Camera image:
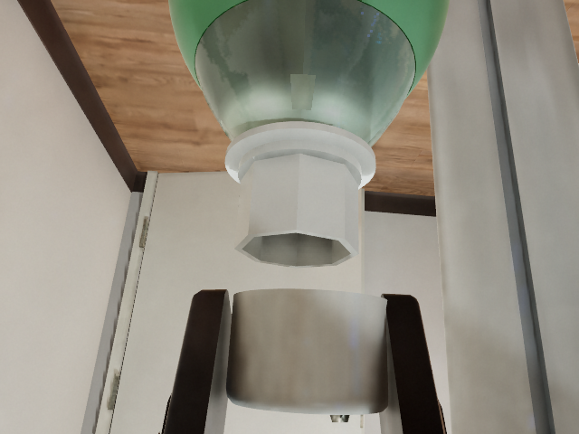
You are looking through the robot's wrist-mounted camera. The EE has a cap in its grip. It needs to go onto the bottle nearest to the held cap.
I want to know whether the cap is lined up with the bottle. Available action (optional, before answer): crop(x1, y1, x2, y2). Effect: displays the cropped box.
crop(120, 134, 420, 434)
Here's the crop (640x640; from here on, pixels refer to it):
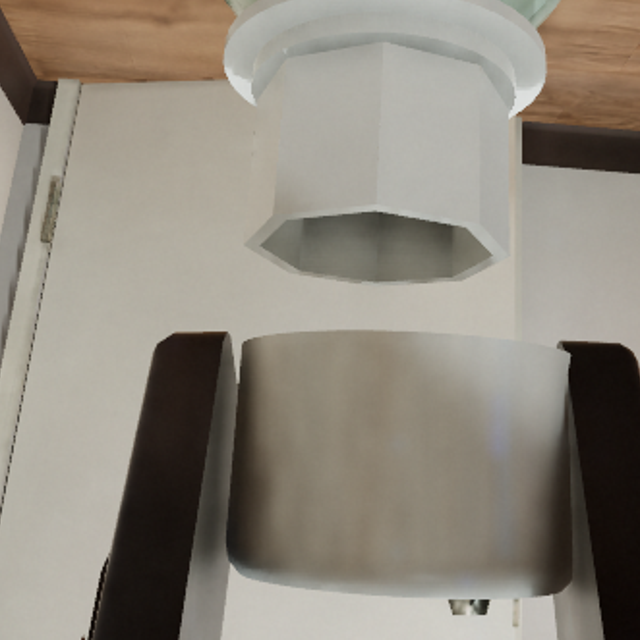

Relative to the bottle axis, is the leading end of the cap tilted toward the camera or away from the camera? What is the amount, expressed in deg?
Toward, 4.9 degrees

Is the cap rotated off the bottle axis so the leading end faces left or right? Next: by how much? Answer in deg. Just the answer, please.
Left, 0.7 degrees

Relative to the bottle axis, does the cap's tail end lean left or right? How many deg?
Right, 0.7 degrees
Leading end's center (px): [406, 354]
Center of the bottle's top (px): [376, 252]
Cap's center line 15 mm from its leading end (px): [401, 528]
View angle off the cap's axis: 83.2 degrees
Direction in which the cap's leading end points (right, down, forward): [0.05, -0.95, 0.29]
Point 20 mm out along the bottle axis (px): [363, 475]
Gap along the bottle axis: 9 mm
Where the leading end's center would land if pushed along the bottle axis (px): [410, 260]
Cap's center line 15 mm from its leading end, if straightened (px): [399, 528]
